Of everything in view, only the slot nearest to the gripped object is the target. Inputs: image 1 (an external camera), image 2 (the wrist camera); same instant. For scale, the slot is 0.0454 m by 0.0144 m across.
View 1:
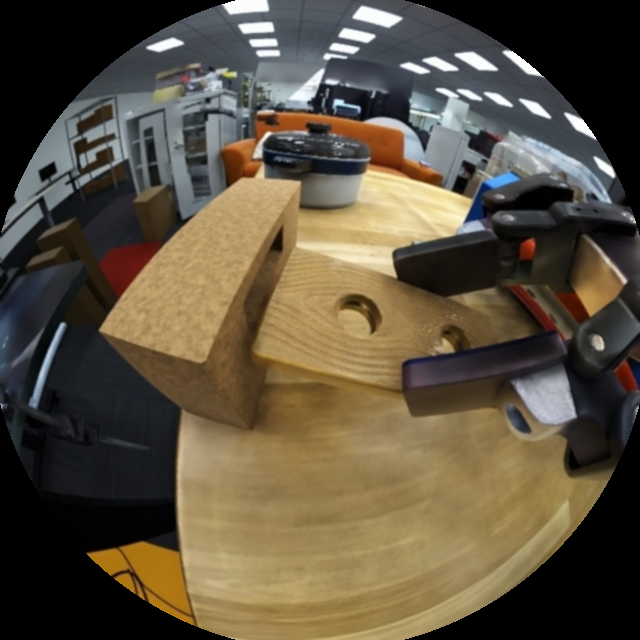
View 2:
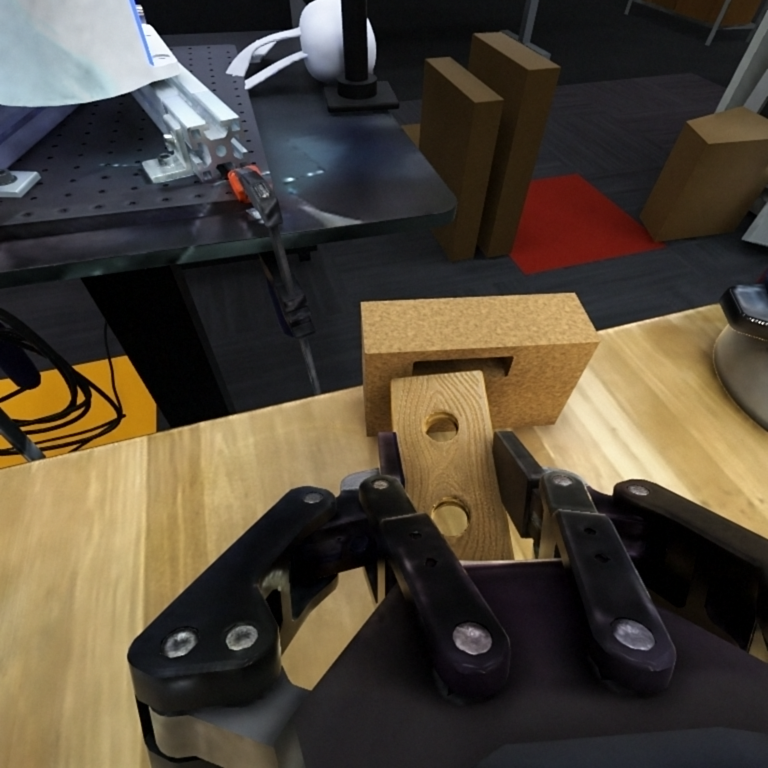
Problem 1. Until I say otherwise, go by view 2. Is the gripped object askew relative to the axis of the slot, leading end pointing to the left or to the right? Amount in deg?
right, 5°

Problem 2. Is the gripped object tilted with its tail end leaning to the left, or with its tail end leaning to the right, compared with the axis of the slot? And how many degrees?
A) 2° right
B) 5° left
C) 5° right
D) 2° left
B

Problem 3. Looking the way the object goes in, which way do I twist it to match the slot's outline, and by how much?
Clockwise, 9°

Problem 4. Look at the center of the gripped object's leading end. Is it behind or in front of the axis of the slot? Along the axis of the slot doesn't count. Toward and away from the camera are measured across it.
in front

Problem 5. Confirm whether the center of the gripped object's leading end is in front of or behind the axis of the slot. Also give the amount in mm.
in front, 4.0 mm

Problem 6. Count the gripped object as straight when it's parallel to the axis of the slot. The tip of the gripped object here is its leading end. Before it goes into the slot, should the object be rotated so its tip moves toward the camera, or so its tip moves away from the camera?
It should be rotated so its tip moves away from the camera.

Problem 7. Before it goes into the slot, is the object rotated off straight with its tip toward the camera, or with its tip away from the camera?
It's rotated with its tip toward the camera.

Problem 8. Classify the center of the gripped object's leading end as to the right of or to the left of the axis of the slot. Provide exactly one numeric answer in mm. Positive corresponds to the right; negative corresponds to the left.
-12.1

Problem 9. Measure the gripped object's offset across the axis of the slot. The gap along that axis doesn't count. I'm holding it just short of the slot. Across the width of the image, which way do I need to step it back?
To the right.

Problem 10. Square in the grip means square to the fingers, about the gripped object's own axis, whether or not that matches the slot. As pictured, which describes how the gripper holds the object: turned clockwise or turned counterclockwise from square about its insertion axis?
It's held turned counterclockwise from square.

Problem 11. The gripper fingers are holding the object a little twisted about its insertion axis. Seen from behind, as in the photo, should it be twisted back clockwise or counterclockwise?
Clockwise
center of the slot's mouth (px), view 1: (267, 270)
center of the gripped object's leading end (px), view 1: (271, 297)
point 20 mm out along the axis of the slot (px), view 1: (325, 279)
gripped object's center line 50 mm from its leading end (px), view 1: (421, 341)
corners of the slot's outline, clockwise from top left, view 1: (283, 222), (282, 251), (249, 336), (242, 304)
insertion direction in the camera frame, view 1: [-0.99, -0.16, -0.02]
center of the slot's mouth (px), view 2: (461, 369)
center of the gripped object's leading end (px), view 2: (435, 378)
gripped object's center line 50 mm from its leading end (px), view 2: (446, 486)
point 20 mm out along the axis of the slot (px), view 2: (471, 404)
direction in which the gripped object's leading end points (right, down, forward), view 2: [-0.02, -0.83, 0.56]
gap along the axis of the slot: 5.0 mm
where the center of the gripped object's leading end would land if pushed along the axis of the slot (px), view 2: (434, 370)
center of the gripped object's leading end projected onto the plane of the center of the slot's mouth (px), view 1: (256, 295)
